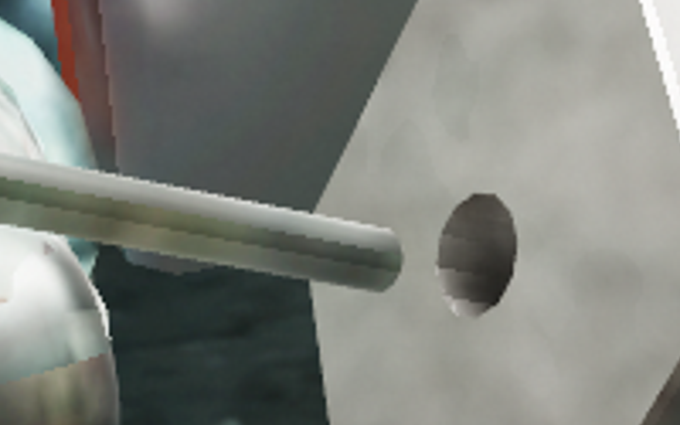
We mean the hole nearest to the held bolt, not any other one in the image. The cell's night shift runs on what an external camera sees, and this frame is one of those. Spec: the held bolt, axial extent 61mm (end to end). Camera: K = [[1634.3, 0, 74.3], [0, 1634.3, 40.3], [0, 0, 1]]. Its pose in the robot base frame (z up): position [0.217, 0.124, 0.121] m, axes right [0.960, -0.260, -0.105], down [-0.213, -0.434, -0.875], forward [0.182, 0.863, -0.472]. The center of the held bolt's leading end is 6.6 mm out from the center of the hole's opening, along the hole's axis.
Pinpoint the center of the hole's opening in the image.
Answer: [475, 254]
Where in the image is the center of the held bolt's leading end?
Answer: [388, 262]
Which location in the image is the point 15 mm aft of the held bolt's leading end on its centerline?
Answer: [192, 224]
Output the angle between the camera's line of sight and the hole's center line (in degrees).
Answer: 53°
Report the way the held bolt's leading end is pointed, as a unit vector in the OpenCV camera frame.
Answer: [0.90, 0.21, 0.38]
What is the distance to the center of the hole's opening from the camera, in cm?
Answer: 11.6 cm
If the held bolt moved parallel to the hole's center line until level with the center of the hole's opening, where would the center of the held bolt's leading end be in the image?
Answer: [468, 278]
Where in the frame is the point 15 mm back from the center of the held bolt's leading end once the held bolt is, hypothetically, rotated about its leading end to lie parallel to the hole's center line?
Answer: [192, 223]
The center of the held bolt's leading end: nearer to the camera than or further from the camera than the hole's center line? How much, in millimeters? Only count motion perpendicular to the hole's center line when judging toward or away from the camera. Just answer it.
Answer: Further, 0.3 mm
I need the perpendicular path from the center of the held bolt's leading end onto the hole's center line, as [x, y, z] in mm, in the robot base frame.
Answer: [0.7, 0.5, 1.4]
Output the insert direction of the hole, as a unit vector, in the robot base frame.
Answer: [0.89, 0.00, -0.46]
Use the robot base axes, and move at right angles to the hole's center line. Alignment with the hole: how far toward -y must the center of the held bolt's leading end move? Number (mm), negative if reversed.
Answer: -0.5
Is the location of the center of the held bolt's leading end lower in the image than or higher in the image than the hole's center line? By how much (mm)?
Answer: Lower, 1.7 mm
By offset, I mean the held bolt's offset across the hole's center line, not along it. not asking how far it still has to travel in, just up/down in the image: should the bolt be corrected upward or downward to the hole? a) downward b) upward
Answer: b
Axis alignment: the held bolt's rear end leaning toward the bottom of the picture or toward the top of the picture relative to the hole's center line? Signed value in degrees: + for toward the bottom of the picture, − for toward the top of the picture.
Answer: 0
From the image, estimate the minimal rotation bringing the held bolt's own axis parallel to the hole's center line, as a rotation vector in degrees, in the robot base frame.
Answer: [0, 0, 0]
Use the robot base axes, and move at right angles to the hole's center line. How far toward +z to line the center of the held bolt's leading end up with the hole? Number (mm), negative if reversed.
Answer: 1.4
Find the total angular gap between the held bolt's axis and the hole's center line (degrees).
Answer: 0°
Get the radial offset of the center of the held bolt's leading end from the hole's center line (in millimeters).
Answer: 1.7 mm
